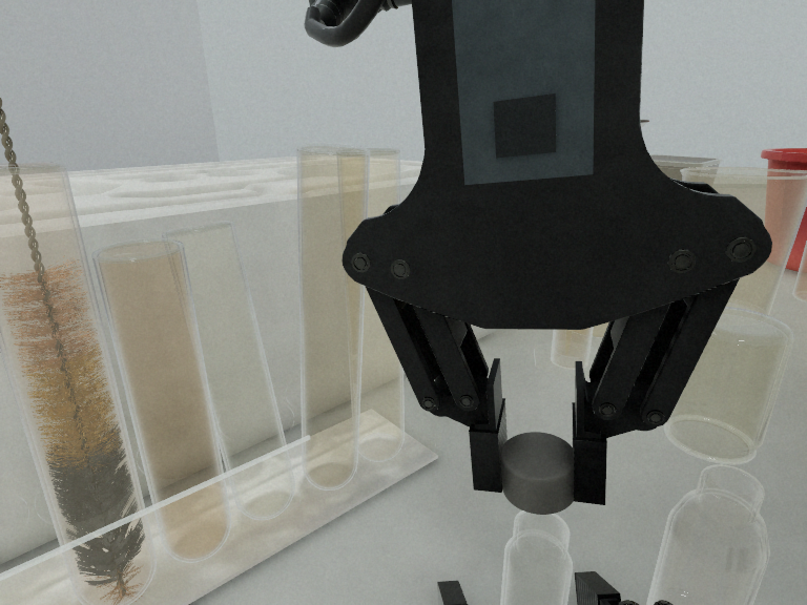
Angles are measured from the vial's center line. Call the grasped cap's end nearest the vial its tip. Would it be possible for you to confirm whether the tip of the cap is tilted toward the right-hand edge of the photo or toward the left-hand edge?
It is tilted toward the right-hand edge.
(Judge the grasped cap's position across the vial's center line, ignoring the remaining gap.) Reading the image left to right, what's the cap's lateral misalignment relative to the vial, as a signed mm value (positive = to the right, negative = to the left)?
-2 mm
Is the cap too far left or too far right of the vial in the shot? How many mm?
Left, 2 mm
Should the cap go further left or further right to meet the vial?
right
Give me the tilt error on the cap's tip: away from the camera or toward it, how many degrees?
Away from the camera, 3°
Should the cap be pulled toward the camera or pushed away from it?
pushed
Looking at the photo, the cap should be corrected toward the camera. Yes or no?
No
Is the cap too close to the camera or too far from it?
Too close
